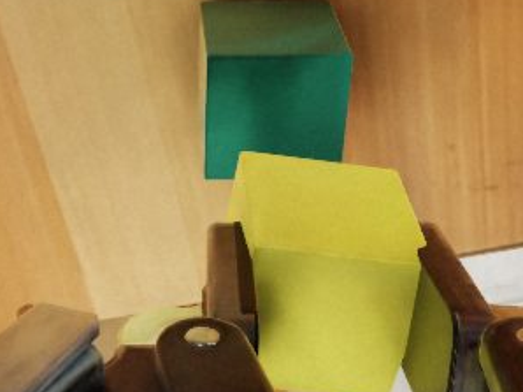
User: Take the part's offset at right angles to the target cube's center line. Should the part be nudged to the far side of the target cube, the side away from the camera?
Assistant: No
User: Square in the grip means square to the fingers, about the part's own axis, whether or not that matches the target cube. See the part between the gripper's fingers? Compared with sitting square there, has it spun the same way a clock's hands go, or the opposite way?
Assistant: It has spun the same way as a clock's hands, by 8°.
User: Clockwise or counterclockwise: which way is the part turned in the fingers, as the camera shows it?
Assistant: clockwise
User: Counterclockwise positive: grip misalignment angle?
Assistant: -8°
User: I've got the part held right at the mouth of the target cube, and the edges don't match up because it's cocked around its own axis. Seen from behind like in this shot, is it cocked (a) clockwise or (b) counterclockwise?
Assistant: a
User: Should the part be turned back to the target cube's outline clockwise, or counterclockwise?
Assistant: counterclockwise
